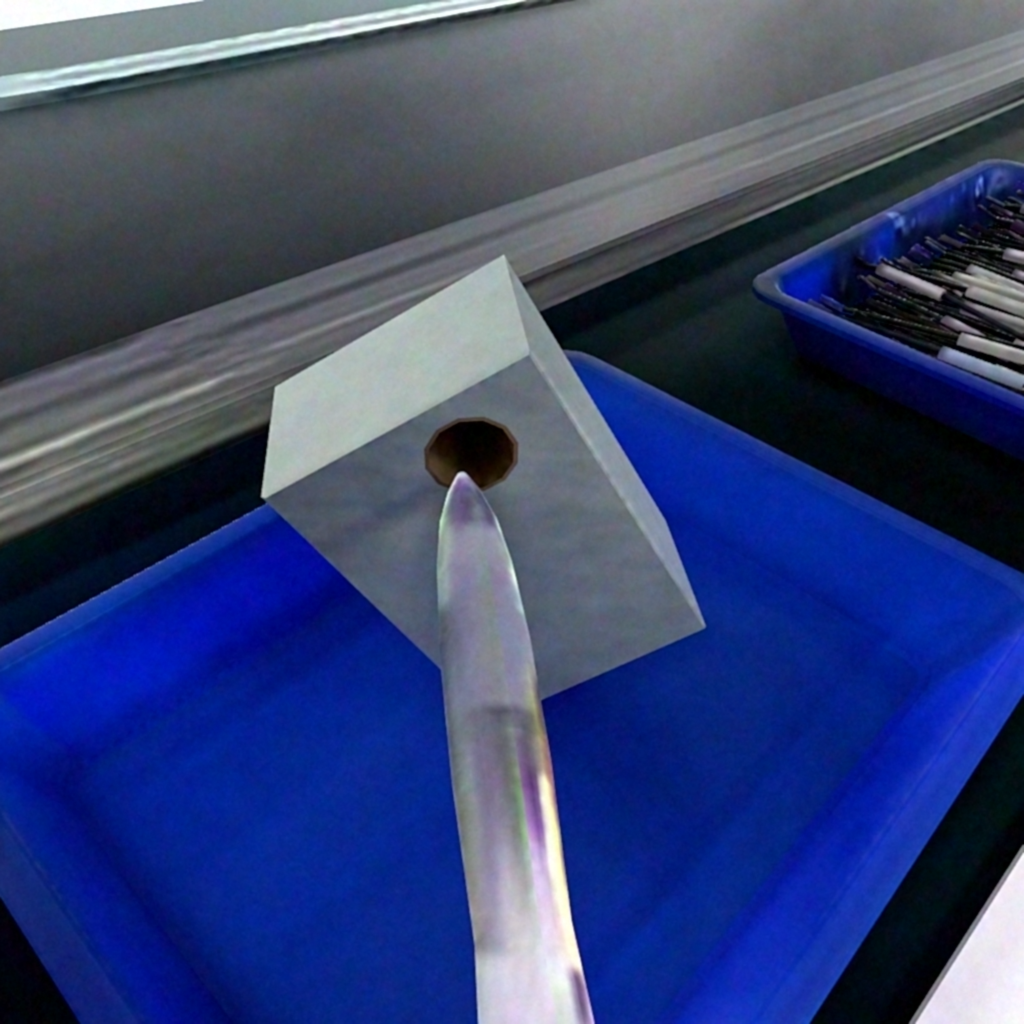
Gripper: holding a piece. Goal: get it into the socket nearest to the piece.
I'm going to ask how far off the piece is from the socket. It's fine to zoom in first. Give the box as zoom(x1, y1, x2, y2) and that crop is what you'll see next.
zoom(280, 380, 630, 730)
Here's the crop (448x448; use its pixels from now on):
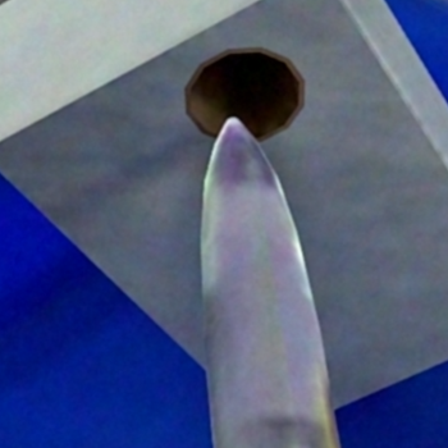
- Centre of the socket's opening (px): (245, 97)
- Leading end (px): (232, 123)
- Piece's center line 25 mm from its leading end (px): (248, 237)
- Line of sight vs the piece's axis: 38 degrees
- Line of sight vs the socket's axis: 38 degrees
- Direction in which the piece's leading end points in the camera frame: [-0.12, -0.64, 0.76]
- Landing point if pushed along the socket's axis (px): (231, 110)
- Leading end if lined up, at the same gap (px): (247, 109)
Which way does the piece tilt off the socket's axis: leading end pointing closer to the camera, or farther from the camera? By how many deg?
1 degree farther
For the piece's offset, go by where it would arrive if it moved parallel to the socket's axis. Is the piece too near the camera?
No
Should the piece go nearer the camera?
Yes
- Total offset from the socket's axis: 0.3 cm
